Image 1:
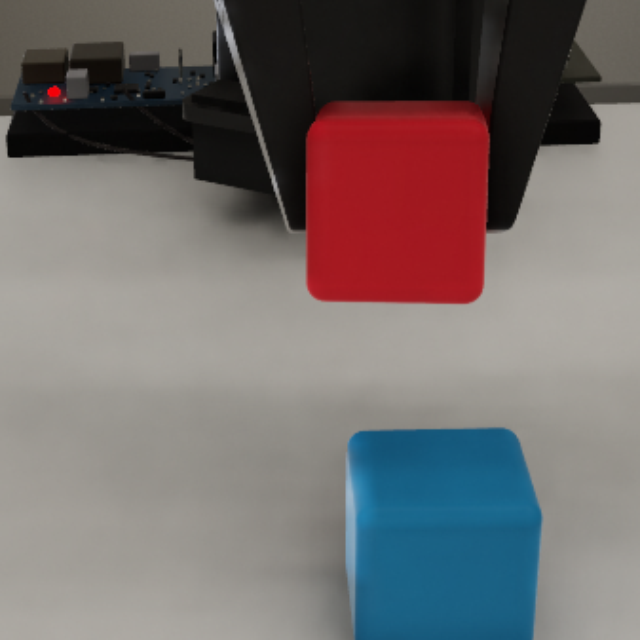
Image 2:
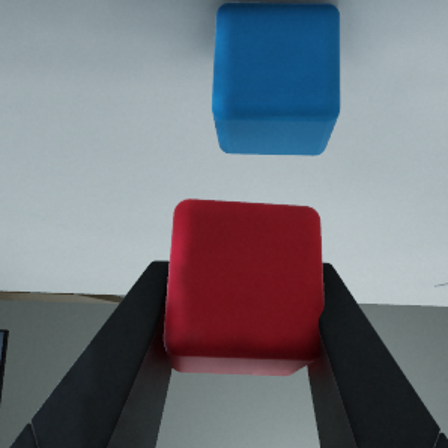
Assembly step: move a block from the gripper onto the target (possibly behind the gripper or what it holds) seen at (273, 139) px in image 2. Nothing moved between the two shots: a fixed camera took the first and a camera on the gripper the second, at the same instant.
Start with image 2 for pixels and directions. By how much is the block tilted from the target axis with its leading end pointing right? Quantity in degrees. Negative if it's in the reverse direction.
-1

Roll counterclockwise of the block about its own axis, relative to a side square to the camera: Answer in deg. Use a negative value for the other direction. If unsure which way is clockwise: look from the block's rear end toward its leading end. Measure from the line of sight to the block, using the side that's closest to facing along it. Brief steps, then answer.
Across its leading end, its midline runs from (177, 223) to (305, 230)
Square to the camera, that would run from (178, 225) to (306, 228)
So it's rolled about 5° clockwise
So: -5

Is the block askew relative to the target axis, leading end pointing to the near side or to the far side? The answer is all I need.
far side

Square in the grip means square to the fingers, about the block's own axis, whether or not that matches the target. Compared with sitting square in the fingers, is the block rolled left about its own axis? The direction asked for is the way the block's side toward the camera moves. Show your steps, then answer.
Across its leading end, its midline runs from (177, 223) to (305, 230)
Square in the fingers, that would run from (178, 225) to (306, 227)
So it's rolled about 6° right
So: no

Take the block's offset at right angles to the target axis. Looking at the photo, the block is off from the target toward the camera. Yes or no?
Yes

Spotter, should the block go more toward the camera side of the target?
No

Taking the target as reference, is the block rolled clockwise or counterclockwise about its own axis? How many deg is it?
7° clockwise

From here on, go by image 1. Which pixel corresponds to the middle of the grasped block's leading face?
(395, 286)

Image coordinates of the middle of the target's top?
(441, 465)

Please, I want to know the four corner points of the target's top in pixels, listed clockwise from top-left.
(349, 425), (514, 422), (542, 508), (361, 512)

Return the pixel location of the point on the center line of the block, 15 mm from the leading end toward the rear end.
(397, 186)

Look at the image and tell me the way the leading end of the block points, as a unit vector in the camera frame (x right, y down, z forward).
[0.02, 0.96, 0.28]

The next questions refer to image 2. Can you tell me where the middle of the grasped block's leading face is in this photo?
(242, 226)

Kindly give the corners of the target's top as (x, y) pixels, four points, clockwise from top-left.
(212, 115), (339, 118), (323, 158), (221, 156)

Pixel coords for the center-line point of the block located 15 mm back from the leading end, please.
(240, 303)

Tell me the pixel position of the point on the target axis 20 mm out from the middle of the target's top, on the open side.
(271, 226)

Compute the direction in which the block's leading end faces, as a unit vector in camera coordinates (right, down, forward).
[0.03, -0.93, 0.38]

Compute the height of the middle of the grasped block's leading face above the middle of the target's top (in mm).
22.9

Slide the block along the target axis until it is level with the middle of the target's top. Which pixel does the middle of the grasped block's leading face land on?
(245, 113)

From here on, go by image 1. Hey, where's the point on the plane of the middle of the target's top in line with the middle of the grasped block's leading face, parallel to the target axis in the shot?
(392, 420)

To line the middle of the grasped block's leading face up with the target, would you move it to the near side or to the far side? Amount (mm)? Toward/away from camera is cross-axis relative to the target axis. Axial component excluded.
12.9 mm to the near side

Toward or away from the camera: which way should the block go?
Toward the camera
